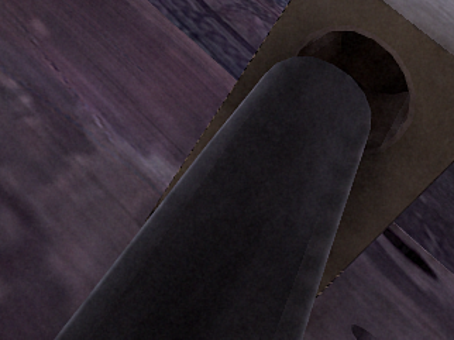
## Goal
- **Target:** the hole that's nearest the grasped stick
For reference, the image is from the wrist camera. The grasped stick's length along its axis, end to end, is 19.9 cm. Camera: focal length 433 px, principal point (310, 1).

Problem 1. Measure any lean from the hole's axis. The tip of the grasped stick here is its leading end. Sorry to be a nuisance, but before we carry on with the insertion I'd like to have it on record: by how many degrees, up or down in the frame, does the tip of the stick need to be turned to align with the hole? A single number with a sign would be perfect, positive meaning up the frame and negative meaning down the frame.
-12°
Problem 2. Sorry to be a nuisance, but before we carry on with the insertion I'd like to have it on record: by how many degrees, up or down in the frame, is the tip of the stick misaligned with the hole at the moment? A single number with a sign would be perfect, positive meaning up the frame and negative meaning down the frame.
+12°
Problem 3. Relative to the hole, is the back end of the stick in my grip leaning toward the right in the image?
Yes
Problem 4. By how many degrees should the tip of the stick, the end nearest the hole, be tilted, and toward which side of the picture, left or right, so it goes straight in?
4° to the right
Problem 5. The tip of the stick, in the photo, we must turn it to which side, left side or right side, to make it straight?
right
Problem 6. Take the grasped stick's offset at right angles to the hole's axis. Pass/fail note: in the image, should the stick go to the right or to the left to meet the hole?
To the right
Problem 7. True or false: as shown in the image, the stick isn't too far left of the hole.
False
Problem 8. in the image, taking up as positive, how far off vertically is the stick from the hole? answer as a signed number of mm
-2.5 mm
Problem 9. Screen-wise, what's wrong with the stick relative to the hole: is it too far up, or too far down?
It's too far down on the screen.
